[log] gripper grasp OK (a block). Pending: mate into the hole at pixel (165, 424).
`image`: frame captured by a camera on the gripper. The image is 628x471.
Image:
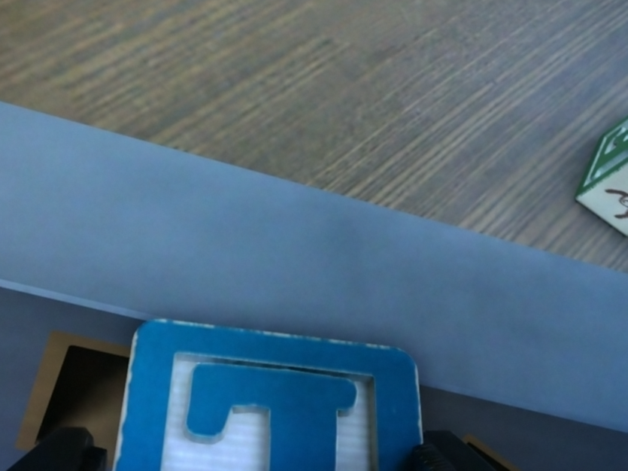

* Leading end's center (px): (257, 391)
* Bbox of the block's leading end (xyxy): [129, 314, 414, 452]
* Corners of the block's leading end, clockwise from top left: (139, 314), (414, 347), (350, 452), (129, 427)
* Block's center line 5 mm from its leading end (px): (255, 431)
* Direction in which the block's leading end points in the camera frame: [0.06, -0.77, 0.63]
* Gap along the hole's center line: 2.2 mm
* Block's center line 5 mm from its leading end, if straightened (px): (255, 430)
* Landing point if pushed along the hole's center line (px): (258, 374)

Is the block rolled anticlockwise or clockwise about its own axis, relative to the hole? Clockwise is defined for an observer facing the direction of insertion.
Anticlockwise

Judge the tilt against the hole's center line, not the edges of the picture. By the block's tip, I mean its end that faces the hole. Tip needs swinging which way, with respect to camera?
Away from the camera.

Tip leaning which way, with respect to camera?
Toward the camera.

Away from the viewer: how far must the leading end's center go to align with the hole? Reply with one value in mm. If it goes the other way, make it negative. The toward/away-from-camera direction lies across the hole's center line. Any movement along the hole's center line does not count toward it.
16.3

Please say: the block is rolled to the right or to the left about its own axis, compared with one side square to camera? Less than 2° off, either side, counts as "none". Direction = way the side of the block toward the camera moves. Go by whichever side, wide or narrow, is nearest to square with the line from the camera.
Right
